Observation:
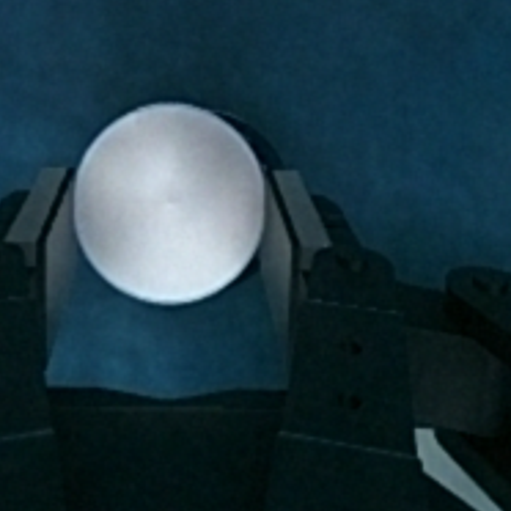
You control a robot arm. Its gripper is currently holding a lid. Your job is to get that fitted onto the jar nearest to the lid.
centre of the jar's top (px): (206,208)
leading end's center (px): (170,194)
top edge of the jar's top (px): (206,126)
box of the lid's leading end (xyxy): [78, 102, 261, 288]
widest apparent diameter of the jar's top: 165 px
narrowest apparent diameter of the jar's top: 159 px
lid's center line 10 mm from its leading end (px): (169,201)
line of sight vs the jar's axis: 10°
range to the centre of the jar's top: 17.1 cm
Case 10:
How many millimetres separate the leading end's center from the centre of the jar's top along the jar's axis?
Hard to tell when looking along the axis: roughly 0 to 7 mm. A look from the side would settle it.
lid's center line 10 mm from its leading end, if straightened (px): (169,202)
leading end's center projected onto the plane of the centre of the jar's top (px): (170,192)
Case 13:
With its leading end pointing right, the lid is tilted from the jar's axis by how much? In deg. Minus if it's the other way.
-1
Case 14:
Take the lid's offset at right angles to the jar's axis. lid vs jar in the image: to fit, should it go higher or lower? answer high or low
low
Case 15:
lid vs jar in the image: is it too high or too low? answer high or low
high
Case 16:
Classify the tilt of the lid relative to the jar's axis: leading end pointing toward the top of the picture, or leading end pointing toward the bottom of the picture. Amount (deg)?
down, 1°
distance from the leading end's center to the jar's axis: 8.9 mm
